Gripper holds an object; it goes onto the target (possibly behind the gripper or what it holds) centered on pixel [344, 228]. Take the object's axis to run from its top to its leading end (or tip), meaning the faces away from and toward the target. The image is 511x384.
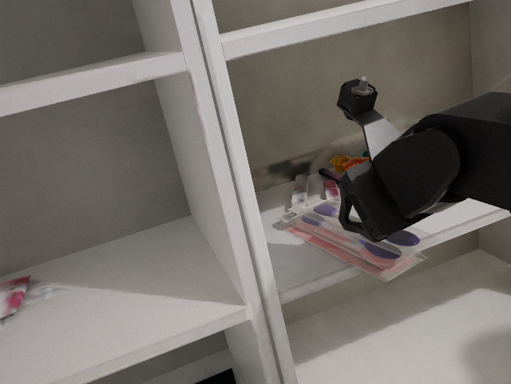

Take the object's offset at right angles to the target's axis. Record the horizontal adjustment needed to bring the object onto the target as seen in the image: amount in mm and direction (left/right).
8.5 mm left
